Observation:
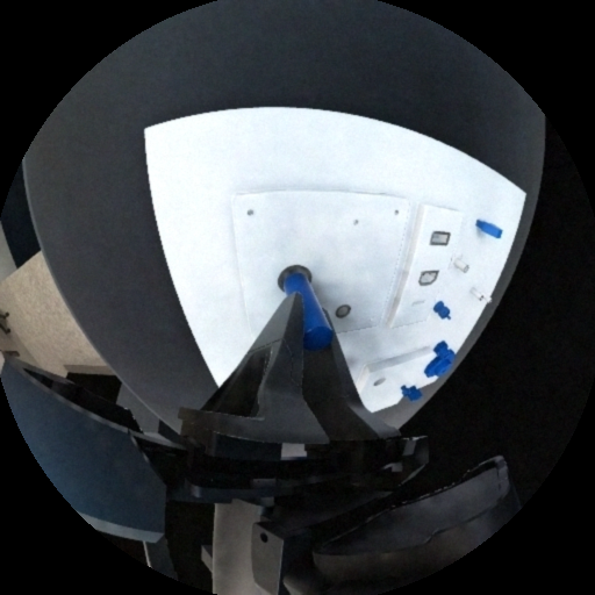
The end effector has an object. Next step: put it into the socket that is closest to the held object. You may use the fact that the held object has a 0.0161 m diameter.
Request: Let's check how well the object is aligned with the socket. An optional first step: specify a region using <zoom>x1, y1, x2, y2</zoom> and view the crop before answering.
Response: <zoom>240, 240, 360, 360</zoom>
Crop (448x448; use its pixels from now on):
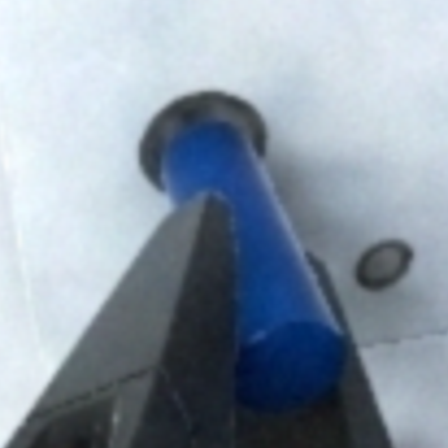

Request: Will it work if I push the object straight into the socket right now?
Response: Not yet. Move the object 2 mm toward the viewer. Then slide it straight in.

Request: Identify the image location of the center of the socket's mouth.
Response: (203, 149)

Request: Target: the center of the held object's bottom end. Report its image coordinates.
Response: (206, 160)

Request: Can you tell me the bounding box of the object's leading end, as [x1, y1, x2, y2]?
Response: [159, 118, 251, 199]

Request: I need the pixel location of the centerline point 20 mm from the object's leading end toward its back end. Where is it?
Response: (232, 230)

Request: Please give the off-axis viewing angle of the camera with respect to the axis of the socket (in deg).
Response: 33

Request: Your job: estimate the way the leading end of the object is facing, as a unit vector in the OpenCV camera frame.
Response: [-0.20, -0.57, 0.79]

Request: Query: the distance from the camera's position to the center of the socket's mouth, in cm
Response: 13.4 cm

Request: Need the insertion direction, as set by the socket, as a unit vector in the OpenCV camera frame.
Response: [-0.20, -0.58, 0.79]

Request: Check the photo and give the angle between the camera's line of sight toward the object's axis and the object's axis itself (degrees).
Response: 34

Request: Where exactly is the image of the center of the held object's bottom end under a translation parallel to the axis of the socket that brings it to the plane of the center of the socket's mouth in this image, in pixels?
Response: (205, 158)
